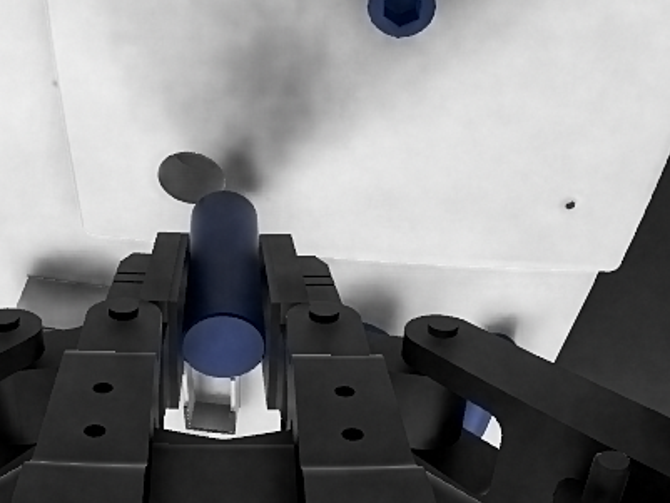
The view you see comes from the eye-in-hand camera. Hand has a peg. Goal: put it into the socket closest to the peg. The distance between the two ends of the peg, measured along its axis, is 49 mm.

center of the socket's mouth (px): (191, 178)
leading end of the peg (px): (224, 219)
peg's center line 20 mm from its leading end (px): (223, 264)
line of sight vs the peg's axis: 29.8 degrees
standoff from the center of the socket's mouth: 7.6 mm
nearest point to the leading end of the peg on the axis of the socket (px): (185, 199)
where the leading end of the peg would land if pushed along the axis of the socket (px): (228, 198)
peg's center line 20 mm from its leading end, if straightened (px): (211, 280)
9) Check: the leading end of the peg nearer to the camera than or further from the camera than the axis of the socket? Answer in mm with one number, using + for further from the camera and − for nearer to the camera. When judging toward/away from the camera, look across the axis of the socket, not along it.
3.5
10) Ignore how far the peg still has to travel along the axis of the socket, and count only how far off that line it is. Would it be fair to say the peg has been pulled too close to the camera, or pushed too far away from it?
pushed
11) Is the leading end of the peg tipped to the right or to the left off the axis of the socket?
left
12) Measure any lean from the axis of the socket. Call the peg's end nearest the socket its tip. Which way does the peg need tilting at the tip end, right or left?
Right
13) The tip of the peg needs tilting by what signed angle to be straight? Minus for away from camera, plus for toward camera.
+15.6°
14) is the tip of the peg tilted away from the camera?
yes
